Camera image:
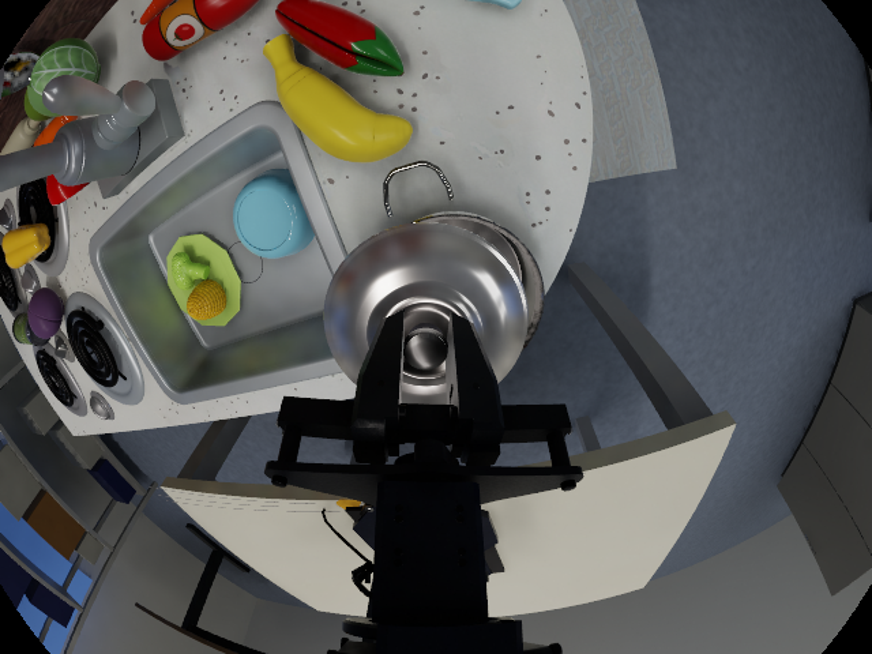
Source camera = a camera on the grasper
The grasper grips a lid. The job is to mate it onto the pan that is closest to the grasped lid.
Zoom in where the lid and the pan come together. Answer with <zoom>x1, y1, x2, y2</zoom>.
<zoom>240, 90, 700, 550</zoom>
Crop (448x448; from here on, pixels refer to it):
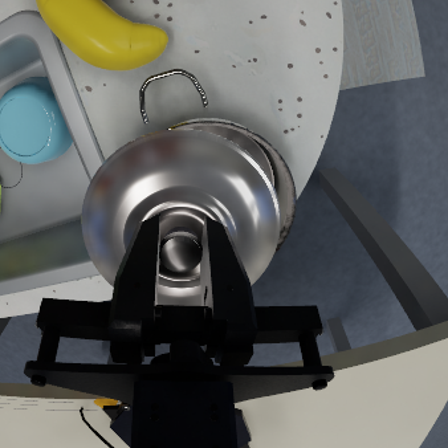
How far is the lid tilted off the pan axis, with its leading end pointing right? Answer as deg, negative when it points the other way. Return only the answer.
-4
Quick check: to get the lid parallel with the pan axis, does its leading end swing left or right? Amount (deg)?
4 degrees right
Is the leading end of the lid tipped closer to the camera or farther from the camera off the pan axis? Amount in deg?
4 degrees farther
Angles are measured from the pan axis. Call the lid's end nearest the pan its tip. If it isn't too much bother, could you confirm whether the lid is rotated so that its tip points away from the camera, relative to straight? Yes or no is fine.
Yes
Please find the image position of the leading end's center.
[181, 230]
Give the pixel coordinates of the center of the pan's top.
[207, 210]
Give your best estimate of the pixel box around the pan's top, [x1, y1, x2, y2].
[118, 121, 296, 281]
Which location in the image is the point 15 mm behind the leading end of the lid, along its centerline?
[180, 244]
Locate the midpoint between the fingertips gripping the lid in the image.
[181, 235]
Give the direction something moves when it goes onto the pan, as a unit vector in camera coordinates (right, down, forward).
[0.05, -0.49, 0.87]
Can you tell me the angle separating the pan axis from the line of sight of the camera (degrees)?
26
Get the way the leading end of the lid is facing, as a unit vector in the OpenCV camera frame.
[-0.02, -0.43, 0.90]
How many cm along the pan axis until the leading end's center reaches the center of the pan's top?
2.30 cm
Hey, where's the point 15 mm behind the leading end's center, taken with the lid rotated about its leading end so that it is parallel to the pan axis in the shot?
[178, 246]
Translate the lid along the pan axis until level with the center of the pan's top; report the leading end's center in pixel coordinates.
[184, 209]
